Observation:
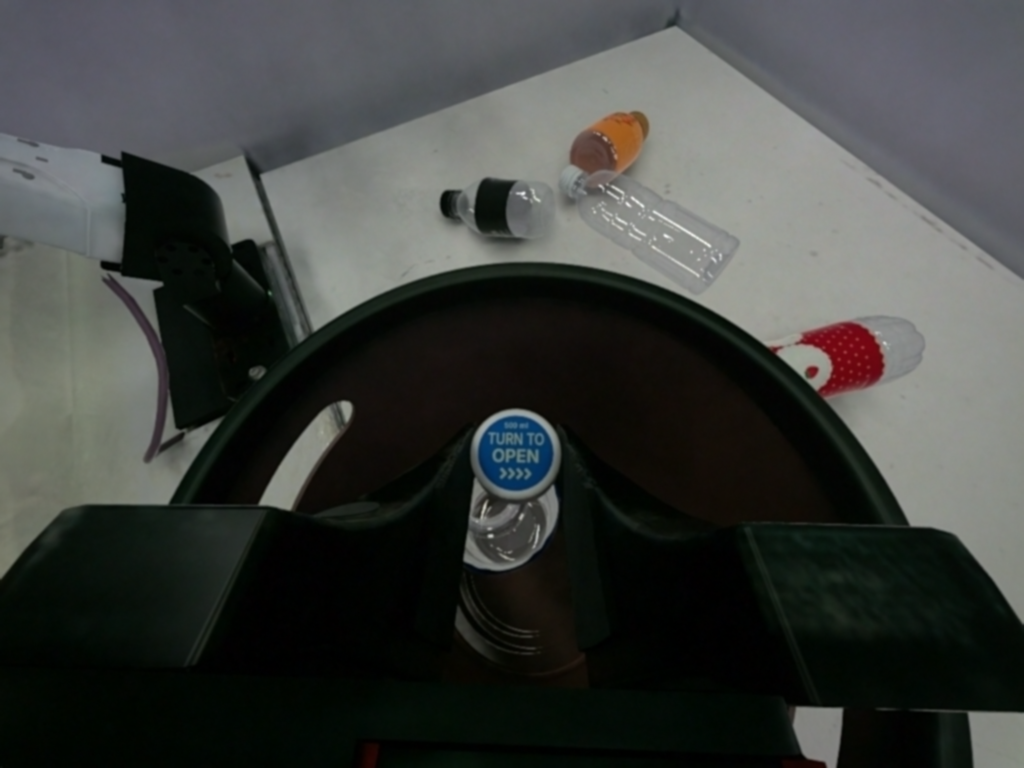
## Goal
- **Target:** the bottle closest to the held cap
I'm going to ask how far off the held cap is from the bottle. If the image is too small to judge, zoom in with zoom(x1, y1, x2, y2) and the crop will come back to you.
zoom(400, 380, 600, 580)
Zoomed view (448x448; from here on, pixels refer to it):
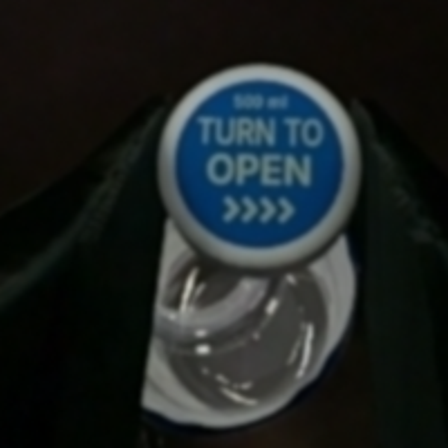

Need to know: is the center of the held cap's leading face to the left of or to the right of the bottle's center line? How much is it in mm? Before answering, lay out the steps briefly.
Lower end at (260, 179), bottle at (187, 240)
Gap along the axis ≈ 4.6 mm
Pushed straight on, it lands at (261, 185)
Its miss has a component of 73.3 px to the right
Scale that way ≈ 6.06 px/mm
Offset = 73.3 / 6.06 = 12.1 mm
Final answer: Right, 12.1 mm

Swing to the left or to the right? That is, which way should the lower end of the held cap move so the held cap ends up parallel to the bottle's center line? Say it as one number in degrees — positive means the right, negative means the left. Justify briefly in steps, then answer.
Lower end at (260, 179)
10 mm back along its center line: (259, 167)
If it were straight, that would be at (258, 163)
The difference has a component of 0.9 px to the right
At about 6.62 px/mm, that's 0.9 / 6.62 = 0.1 mm
Its top leans asin(0.1 / 10) = 1° that way, so its lower end points to the left
Final answer: +1

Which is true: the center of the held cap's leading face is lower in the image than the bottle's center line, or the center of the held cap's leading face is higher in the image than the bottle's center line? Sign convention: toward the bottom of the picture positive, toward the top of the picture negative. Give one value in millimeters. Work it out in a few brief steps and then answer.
Lower end at (260, 179), bottle at (187, 240)
Gap along the axis ≈ 4.6 mm
Pushed straight on, it lands at (261, 185)
Its miss has a component of 54.6 px toward the top of the picture
Scale that way ≈ 6.12 px/mm
Offset = 54.6 / 6.12 = 8.9 mm
Final answer: -8.9
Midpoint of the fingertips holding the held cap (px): (261, 90)
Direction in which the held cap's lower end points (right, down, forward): [0.03, 0.36, 0.93]
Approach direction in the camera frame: [0.04, 0.41, 0.91]
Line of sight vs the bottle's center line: 11°
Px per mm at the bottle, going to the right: 6.1
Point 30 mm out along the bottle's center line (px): (162, 202)
